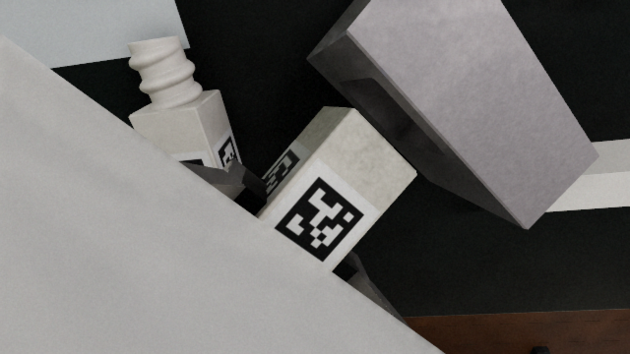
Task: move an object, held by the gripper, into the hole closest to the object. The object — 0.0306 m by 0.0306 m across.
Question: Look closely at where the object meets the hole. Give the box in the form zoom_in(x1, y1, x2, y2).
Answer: zoom_in(260, 0, 550, 290)
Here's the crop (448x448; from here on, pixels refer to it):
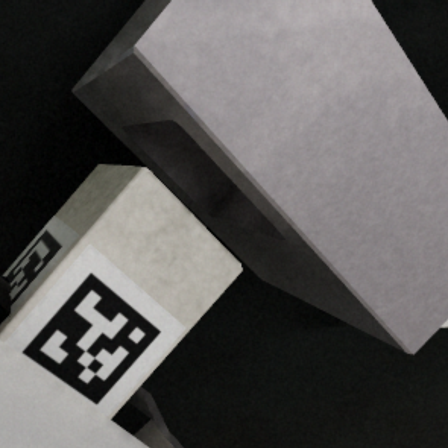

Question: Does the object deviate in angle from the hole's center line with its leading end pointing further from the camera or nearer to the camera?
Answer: Further

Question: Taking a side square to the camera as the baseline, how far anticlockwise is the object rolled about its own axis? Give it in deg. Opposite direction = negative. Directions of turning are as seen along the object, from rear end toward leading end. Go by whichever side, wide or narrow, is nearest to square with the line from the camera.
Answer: -23.1

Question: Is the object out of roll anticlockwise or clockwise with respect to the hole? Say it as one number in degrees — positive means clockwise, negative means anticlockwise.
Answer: +1.0
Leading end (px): (166, 210)
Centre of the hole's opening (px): (195, 178)
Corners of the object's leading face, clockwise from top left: (99, 161), (145, 164), (246, 268), (179, 240)
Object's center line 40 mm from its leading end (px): (47, 346)
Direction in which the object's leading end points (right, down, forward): [0.65, -0.76, -0.04]
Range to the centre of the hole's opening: 9.8 cm
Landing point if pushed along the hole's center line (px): (194, 178)
